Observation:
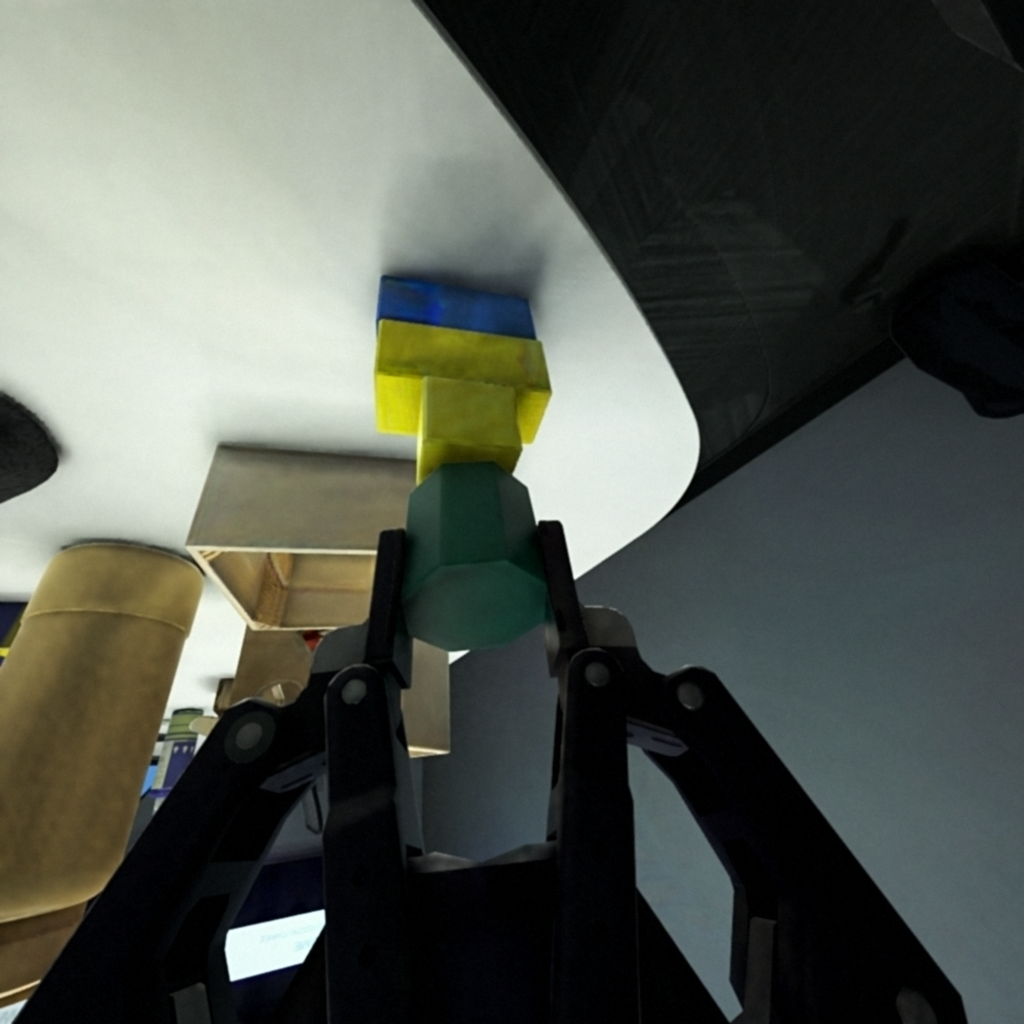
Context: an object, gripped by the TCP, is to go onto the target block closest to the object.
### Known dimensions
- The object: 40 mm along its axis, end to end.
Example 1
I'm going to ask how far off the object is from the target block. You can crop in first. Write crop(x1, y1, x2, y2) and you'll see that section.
crop(370, 320, 700, 650)
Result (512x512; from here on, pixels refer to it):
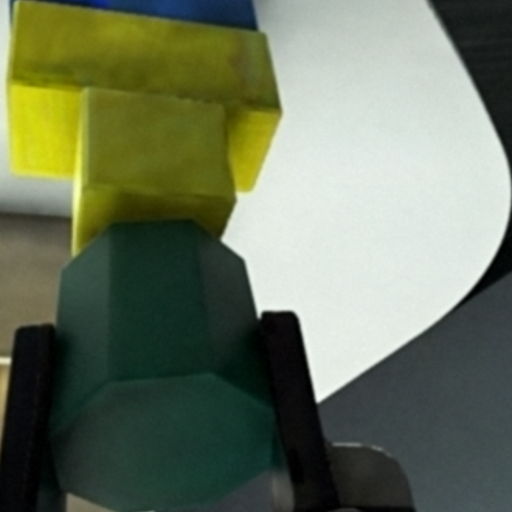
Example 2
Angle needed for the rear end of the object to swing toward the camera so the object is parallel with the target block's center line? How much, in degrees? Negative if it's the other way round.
-17.5
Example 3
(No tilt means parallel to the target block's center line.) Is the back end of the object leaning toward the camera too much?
Yes
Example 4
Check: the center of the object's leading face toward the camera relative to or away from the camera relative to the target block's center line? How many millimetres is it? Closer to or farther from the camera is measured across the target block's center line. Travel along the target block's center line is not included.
6.7 mm away
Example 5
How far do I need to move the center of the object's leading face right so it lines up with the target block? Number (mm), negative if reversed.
-0.3
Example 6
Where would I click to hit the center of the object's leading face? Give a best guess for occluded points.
(154, 292)
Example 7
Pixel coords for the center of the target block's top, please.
(150, 239)
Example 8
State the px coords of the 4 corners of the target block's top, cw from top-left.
(80, 185), (240, 199), (206, 282), (70, 275)
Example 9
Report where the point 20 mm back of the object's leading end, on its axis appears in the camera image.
(158, 362)
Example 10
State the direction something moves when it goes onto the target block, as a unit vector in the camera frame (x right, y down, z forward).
[-0.09, -0.85, 0.51]
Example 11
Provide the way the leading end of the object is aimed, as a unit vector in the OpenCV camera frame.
[-0.11, -0.66, 0.75]
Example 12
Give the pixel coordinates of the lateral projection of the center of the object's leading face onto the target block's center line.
(152, 275)
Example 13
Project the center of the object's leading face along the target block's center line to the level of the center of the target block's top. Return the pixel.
(152, 258)
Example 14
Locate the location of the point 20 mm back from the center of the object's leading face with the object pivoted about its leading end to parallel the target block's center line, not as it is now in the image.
(159, 380)
